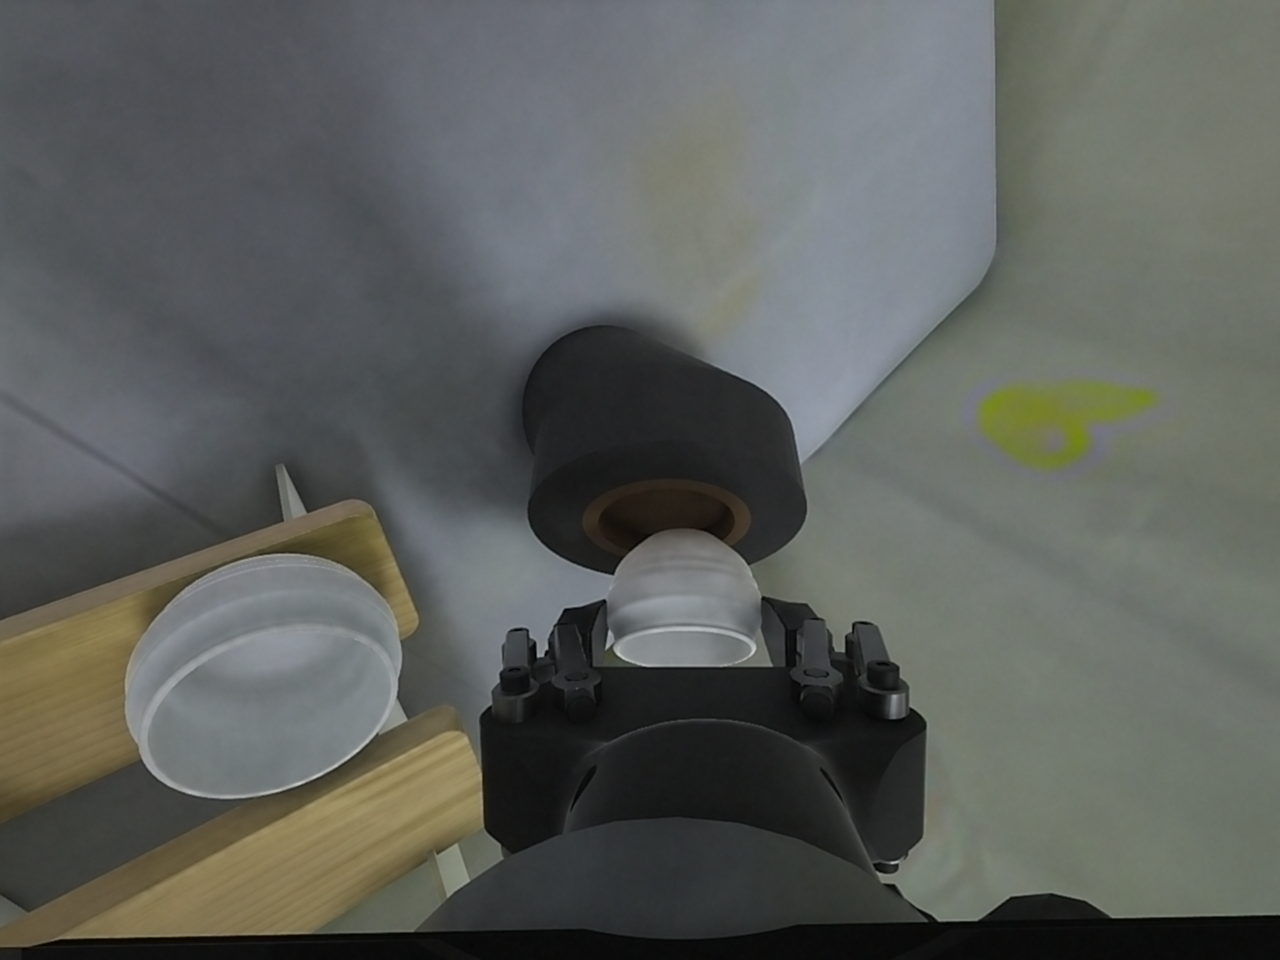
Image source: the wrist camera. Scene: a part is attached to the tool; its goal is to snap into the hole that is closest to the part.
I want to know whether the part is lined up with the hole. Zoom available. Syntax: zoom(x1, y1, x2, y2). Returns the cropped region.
zoom(570, 440, 830, 700)
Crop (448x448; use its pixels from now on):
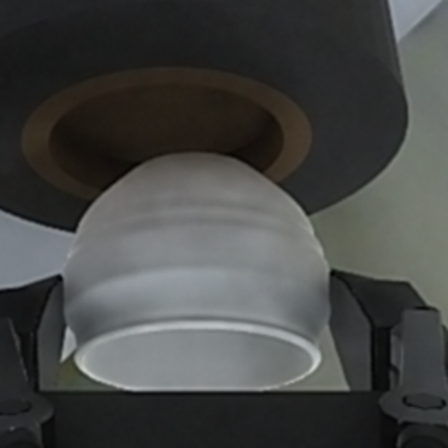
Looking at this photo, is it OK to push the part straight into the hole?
Not yet. Shift the part 6.1 mm left and 10.1 mm closer to the camera. Then guide it straight in.
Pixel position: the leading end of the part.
(192,180)
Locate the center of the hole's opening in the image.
(165,147)
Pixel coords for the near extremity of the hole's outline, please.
(162,83)
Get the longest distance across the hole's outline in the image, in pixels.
235 px
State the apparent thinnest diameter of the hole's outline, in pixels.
115 px
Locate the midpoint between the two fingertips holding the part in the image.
(193,281)
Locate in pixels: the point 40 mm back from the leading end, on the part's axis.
(196,342)
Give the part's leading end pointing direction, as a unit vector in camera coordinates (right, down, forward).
[0.02, -0.84, 0.54]
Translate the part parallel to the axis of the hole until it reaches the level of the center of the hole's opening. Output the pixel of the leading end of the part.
(191,166)
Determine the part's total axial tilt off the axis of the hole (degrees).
1°
